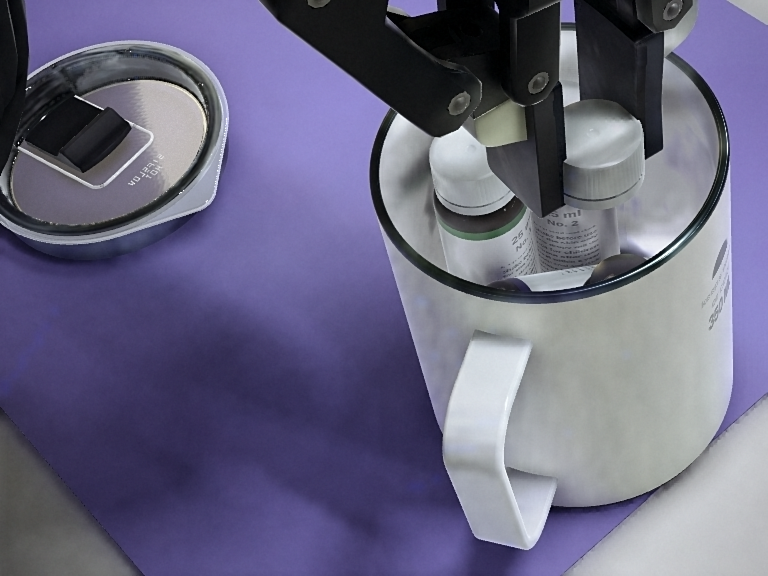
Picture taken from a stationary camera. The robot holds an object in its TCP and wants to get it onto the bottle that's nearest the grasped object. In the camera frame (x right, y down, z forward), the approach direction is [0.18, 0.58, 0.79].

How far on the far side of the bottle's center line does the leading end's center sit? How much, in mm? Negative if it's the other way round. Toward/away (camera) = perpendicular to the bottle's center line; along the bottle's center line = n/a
5.9
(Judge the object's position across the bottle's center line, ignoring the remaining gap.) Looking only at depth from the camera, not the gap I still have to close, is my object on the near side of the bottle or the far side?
It's on the far side.
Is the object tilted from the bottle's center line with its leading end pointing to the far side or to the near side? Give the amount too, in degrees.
Near side, 2.7°
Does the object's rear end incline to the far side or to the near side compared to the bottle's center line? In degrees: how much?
Far side, 2.7°
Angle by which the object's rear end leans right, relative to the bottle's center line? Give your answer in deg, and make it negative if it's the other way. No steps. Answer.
3.0
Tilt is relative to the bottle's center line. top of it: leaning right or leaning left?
right
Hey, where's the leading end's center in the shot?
(595, 174)
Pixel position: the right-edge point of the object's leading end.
(644, 170)
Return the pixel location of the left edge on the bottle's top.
(589, 284)
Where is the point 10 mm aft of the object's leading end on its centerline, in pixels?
(593, 143)
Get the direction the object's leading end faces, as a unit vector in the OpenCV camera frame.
[0.12, 0.62, 0.77]
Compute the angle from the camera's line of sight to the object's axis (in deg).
42.4°
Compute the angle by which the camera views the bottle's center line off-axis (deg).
35.9°
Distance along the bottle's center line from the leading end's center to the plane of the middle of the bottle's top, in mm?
32.8 mm
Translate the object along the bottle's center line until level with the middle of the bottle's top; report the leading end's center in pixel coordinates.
(605, 262)
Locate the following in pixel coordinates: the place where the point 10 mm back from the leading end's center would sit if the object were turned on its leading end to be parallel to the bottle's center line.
(591, 145)
